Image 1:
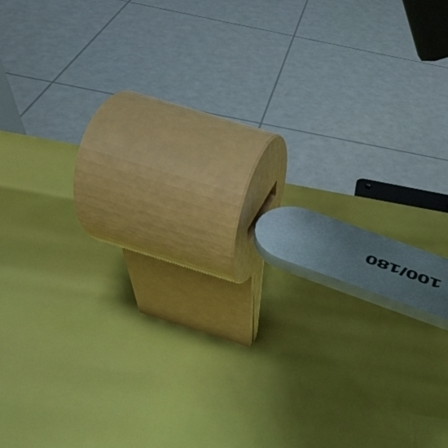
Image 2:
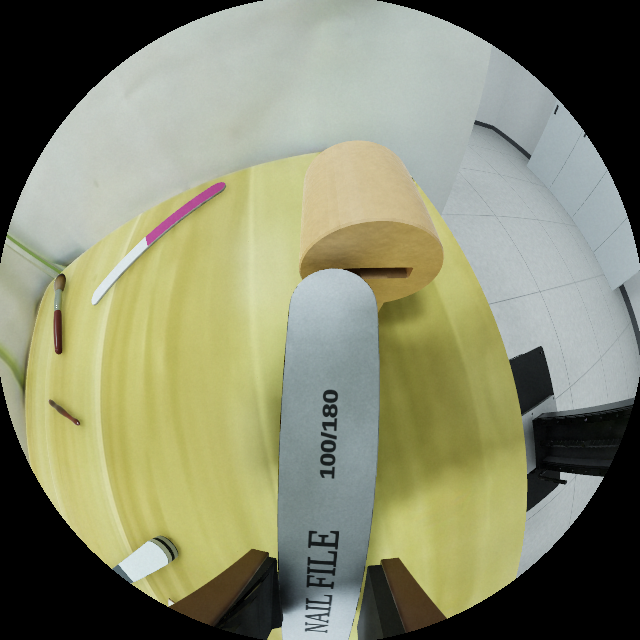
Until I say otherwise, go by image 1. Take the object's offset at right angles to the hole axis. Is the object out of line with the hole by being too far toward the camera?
Yes
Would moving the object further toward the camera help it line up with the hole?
No
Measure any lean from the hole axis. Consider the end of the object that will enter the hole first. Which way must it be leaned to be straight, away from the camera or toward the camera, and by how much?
Toward the camera, 2°
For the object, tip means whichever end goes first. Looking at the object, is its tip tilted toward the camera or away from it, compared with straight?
away
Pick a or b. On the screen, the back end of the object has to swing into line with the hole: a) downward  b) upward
b
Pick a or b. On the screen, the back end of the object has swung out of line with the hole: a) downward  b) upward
a
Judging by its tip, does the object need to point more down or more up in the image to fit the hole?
down
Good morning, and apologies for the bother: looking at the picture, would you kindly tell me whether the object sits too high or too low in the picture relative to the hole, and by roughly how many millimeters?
Too low, by 3.5 mm
